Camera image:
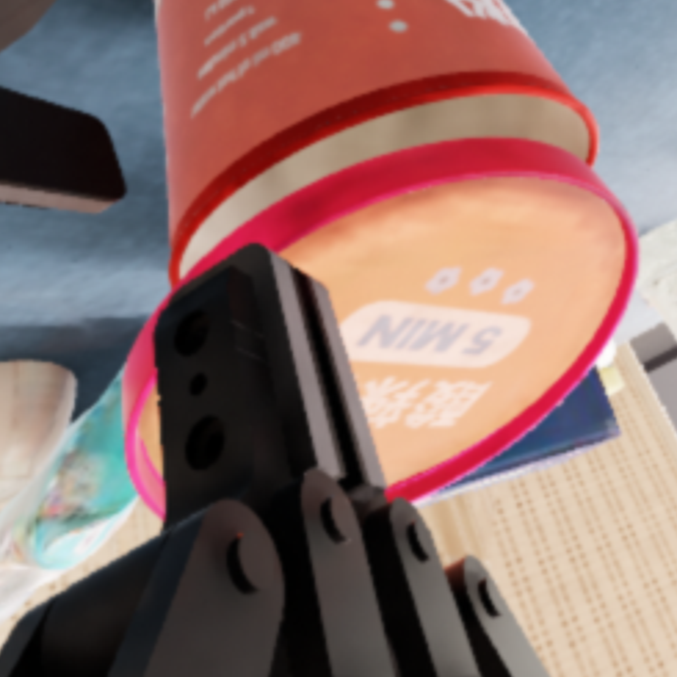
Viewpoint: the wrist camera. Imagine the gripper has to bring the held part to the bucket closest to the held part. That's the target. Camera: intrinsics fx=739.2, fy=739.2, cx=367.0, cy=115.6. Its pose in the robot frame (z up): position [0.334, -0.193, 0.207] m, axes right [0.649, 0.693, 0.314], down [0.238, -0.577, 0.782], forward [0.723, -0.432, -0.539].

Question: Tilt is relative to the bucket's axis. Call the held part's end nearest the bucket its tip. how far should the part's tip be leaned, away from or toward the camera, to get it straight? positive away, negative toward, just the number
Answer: -14°

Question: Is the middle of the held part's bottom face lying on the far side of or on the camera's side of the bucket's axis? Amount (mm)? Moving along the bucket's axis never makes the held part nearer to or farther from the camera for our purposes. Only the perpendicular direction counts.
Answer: far side, 1 mm

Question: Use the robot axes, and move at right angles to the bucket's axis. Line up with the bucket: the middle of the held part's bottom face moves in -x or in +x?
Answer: +x

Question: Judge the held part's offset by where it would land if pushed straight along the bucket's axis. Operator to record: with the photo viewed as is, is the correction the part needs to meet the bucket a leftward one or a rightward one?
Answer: Rightward

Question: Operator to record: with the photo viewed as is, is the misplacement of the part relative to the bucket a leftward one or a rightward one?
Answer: Leftward

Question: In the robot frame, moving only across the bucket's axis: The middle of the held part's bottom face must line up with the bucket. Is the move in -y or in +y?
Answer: +y

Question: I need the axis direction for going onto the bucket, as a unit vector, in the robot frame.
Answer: [0.00, 0.00, -1.00]

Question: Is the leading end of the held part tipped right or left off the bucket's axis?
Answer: left

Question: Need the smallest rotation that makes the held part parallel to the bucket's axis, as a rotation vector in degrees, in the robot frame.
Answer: [11, 9, 0]

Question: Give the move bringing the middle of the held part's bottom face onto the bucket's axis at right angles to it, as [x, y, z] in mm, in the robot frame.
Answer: [5.0, 9.0, 0.0]

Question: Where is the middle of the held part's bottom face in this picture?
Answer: (389, 334)

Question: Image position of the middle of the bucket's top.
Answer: (395, 230)

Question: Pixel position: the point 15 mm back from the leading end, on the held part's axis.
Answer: (413, 389)

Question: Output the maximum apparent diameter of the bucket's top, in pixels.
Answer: 455 px

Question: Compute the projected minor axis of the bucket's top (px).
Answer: 186 px

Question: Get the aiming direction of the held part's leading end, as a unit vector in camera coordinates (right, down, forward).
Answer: [-0.34, -0.61, 0.72]

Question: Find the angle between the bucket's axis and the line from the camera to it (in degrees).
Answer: 66°

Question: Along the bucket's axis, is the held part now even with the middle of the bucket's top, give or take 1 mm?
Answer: no

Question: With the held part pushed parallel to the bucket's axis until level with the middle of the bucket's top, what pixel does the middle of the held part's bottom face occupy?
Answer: (358, 246)

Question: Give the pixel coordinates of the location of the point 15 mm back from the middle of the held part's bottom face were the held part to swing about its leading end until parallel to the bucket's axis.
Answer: (410, 396)
